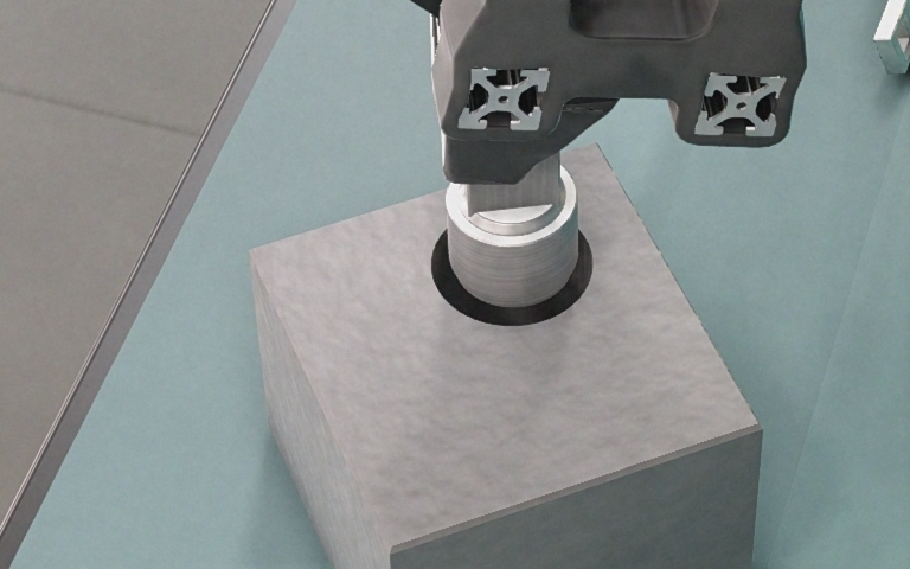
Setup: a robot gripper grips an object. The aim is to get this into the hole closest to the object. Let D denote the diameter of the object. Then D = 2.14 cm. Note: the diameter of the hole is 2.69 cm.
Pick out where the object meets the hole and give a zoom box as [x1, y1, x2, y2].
[350, 130, 640, 420]
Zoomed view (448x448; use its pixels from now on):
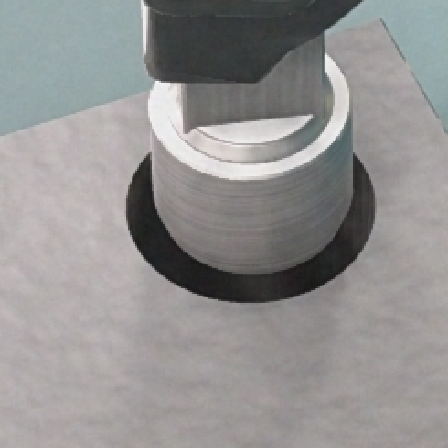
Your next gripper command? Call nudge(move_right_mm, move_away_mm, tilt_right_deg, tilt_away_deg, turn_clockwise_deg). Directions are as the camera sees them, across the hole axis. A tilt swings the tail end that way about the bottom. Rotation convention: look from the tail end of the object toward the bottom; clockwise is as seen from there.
nudge(-0.4, 0.3, 1, -1, 0)
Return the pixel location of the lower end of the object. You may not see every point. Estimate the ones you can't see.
x=253, y=206
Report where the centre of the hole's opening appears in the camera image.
x=250, y=206
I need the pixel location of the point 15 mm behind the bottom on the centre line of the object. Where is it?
x=250, y=111
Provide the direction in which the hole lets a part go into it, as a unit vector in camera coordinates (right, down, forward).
[0.02, 0.64, 0.77]
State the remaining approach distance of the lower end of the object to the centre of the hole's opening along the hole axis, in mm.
0 mm
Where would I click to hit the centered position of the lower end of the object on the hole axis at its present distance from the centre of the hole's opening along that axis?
x=250, y=204
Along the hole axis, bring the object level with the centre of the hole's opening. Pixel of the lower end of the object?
x=253, y=207
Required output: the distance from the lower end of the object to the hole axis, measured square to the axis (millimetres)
0 mm
